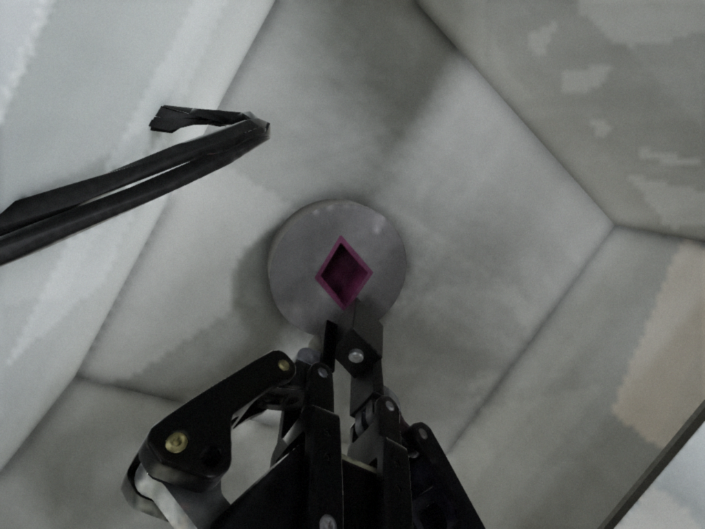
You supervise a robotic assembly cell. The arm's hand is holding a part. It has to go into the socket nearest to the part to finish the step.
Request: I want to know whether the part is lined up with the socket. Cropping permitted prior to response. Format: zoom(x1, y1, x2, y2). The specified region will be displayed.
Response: zoom(250, 140, 480, 370)
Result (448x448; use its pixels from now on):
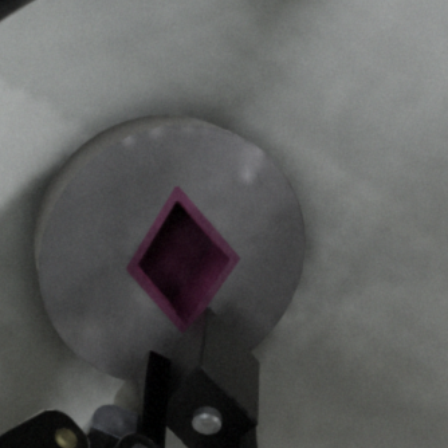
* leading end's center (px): (210, 356)
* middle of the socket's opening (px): (181, 264)
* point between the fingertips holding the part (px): (184, 399)
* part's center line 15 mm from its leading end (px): (205, 392)
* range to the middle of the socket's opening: 19.2 cm
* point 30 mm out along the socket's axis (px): (212, 302)
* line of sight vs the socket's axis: 26 degrees
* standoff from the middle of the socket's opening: 15.4 mm
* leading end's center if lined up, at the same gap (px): (195, 282)
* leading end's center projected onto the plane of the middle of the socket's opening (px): (195, 334)

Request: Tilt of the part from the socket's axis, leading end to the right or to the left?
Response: right

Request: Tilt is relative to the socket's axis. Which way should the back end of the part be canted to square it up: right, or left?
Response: It should be canted right.

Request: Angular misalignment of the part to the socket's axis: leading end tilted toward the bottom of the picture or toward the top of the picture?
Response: up

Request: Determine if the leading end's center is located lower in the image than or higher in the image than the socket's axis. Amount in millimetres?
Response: 25.4 mm lower

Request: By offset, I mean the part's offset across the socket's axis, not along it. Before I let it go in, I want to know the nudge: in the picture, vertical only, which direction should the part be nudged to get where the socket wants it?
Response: Up
